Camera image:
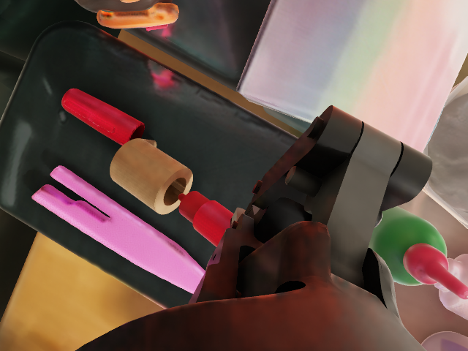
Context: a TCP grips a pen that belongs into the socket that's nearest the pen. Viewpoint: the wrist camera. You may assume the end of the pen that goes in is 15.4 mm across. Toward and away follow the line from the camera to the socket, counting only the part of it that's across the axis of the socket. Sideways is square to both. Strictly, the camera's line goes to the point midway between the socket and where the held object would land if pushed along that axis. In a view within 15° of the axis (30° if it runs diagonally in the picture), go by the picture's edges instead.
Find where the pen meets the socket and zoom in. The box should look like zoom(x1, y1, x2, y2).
zoom(140, 160, 250, 270)
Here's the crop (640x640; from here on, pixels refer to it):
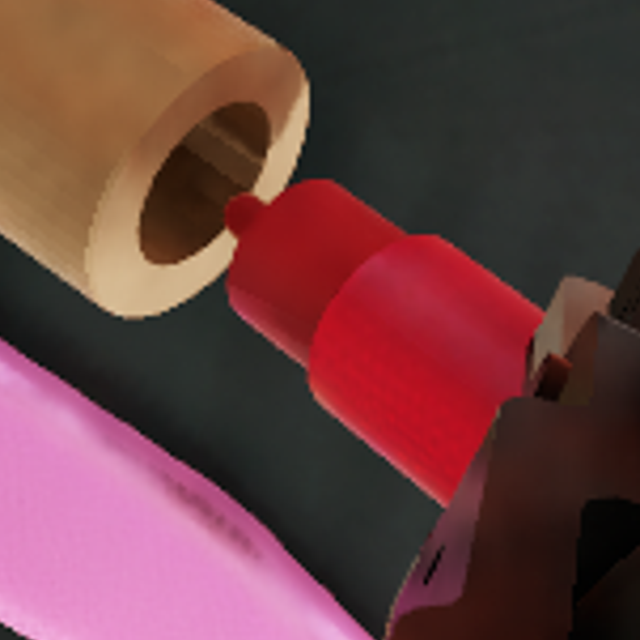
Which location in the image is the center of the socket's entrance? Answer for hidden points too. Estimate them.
(205, 184)
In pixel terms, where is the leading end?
(231, 205)
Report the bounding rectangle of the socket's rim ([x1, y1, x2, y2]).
[138, 101, 270, 266]
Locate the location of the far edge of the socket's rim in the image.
(242, 209)
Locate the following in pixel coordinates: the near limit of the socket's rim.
(166, 157)
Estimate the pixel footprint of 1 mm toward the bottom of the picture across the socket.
10.5
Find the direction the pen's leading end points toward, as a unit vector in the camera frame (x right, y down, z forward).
[-0.70, -0.45, 0.55]
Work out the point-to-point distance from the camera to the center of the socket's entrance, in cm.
20.9 cm
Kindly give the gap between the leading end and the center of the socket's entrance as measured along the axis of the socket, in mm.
2.8 mm
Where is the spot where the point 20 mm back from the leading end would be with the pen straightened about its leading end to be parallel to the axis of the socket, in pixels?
(389, 314)
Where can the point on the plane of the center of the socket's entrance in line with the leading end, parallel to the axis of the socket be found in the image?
(210, 191)
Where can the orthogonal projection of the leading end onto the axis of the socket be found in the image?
(227, 198)
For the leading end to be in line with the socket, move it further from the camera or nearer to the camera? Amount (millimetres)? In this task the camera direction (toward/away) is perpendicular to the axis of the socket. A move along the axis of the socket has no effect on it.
nearer, 1.6 mm
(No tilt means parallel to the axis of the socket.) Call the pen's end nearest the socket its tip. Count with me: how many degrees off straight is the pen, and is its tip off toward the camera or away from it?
11 degrees, away from the camera.
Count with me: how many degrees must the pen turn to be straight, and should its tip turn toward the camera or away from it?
11 degrees, toward the camera.
